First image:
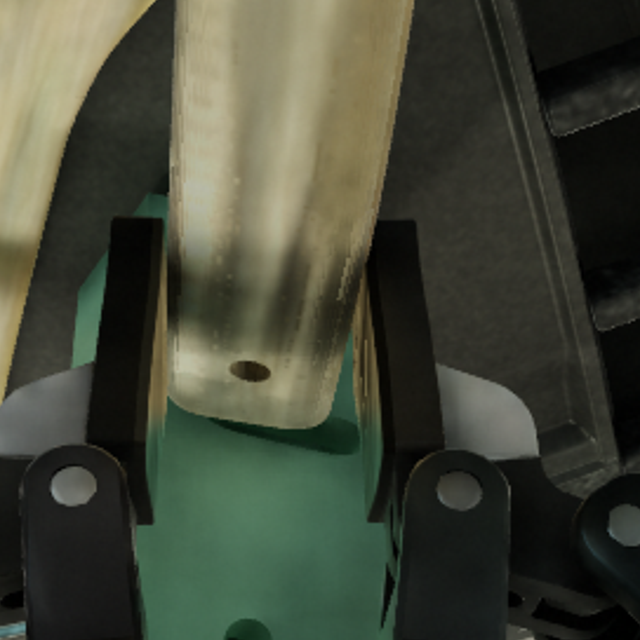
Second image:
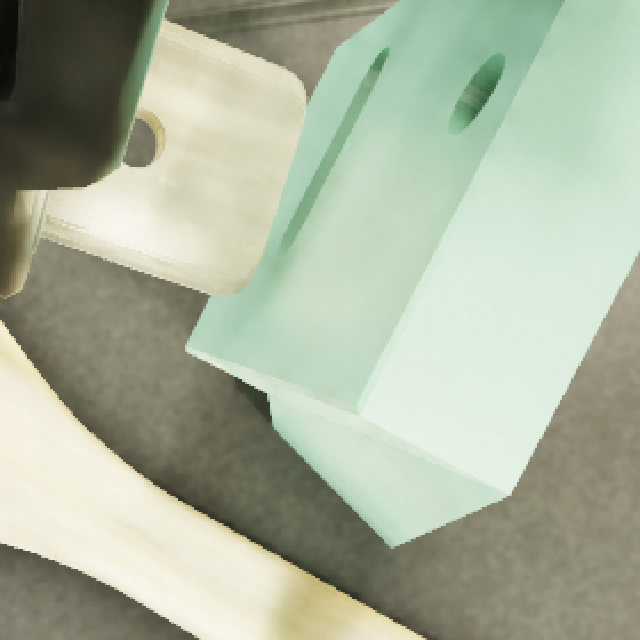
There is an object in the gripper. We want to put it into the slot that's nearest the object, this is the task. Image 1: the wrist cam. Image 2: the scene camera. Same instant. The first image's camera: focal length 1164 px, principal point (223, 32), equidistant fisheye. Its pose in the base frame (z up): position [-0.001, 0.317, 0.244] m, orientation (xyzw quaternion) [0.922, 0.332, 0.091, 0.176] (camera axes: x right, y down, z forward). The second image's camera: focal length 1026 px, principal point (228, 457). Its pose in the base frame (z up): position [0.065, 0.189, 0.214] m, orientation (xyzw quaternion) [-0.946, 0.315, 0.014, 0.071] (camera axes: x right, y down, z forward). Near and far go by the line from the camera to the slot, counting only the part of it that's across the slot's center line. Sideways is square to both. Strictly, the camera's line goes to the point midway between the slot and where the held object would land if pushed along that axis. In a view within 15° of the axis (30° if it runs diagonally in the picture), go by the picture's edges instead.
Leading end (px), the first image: (246, 407)
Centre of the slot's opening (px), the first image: (284, 424)
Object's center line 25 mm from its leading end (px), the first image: (254, 338)
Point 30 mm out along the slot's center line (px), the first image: (335, 335)
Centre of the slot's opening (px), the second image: (331, 154)
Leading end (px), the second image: (276, 194)
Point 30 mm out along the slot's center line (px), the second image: (103, 18)
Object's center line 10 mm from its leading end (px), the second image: (198, 164)
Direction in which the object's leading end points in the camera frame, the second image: [0.91, 0.26, 0.32]
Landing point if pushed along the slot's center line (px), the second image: (304, 210)
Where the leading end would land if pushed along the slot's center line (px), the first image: (241, 417)
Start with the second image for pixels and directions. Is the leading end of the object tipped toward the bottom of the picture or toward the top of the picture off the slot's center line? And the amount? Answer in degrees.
Up, 8 deg
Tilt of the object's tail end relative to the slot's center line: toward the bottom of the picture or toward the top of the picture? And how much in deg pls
Down, 8 deg
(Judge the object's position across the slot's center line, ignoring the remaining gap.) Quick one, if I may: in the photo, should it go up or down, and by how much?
Up, 7 mm
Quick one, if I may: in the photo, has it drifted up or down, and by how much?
Down, 7 mm
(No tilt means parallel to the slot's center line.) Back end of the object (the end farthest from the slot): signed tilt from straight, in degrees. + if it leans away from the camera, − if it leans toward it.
-7°
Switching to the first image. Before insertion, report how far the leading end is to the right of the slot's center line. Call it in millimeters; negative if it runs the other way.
-7
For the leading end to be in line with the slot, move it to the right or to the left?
Right
